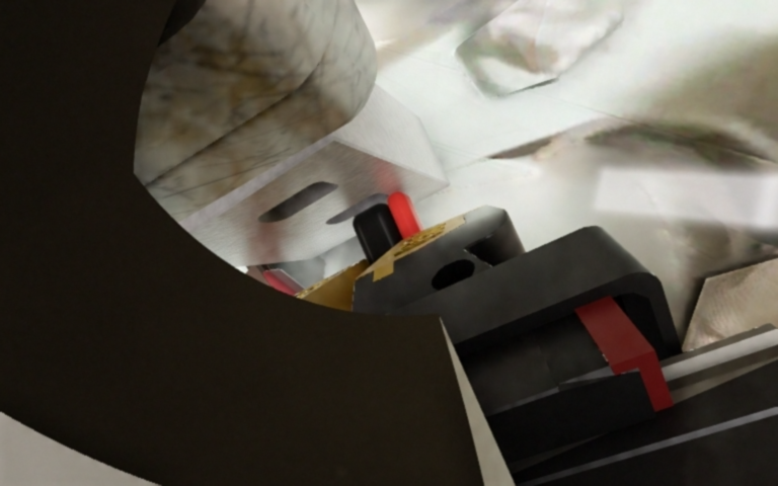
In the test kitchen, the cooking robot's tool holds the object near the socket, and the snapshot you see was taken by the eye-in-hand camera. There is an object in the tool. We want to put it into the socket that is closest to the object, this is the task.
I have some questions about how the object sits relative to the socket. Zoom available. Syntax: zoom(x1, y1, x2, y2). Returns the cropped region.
zoom(290, 110, 480, 300)
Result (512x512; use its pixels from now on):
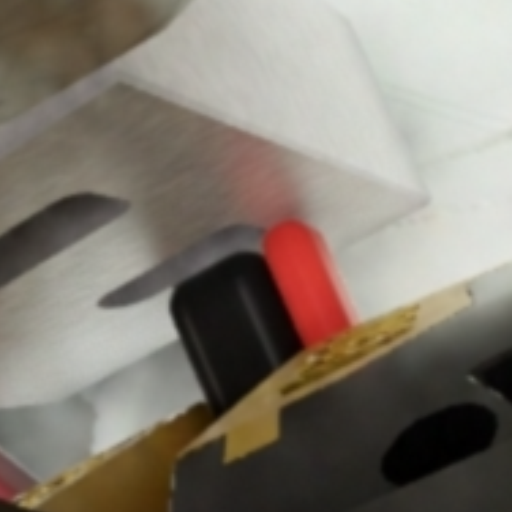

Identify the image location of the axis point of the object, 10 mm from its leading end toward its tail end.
(270, 329)

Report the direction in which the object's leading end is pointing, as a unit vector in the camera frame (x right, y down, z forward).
[-0.39, -0.91, 0.16]

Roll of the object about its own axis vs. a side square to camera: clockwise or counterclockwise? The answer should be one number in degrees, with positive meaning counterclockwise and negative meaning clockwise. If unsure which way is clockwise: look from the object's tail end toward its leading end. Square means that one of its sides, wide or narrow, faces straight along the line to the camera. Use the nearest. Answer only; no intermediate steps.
+18

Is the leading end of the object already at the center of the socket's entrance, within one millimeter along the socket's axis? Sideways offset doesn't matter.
yes

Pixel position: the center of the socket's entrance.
(178, 268)

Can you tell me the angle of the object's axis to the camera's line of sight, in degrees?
75

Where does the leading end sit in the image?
(237, 253)

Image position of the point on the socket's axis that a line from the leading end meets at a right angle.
(179, 269)

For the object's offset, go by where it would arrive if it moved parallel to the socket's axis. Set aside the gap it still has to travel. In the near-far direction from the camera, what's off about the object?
It's too far from the camera.

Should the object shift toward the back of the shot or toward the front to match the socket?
Toward the front

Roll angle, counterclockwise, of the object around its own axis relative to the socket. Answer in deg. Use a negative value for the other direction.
-4

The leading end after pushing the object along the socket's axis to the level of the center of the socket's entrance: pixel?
(237, 251)
